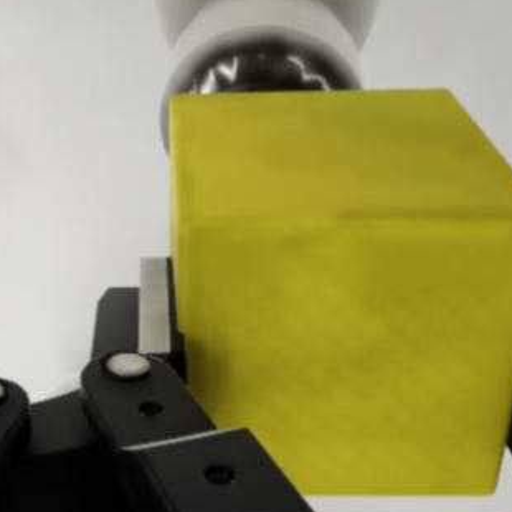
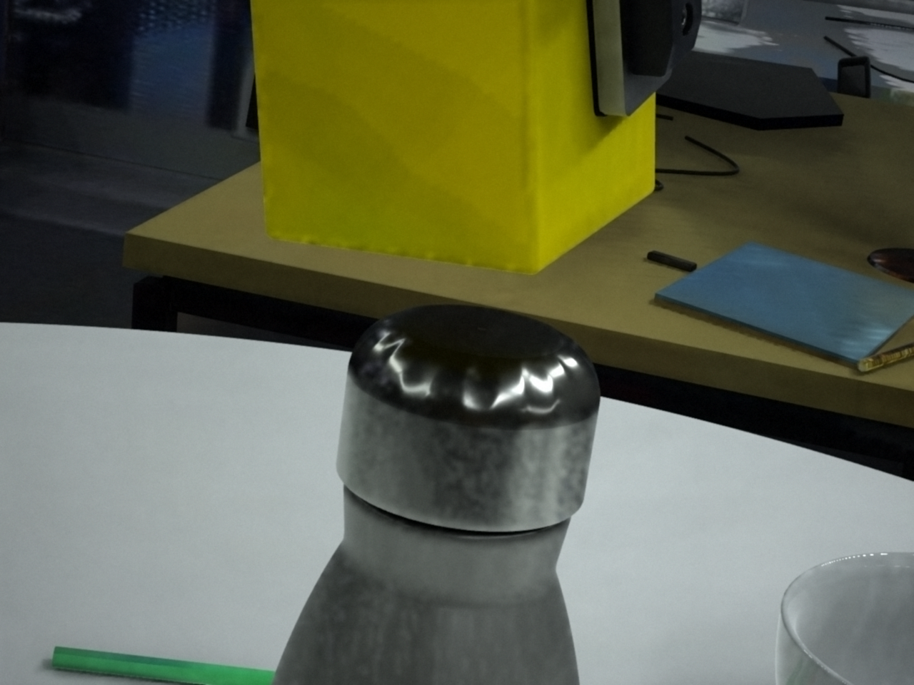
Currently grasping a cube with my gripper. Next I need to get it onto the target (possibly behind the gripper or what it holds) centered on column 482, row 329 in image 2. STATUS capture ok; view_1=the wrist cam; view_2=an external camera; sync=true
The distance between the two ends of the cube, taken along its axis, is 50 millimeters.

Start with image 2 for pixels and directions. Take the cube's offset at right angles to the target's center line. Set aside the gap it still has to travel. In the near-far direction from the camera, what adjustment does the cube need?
Move it nearer the camera.
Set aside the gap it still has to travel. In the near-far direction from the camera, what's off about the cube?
It's too far from the camera.
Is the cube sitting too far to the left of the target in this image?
Yes
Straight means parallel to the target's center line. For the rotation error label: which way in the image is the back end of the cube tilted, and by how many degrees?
Left, 9°
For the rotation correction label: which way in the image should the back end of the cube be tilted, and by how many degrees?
Right, 9°
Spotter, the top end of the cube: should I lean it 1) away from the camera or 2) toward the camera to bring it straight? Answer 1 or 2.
1
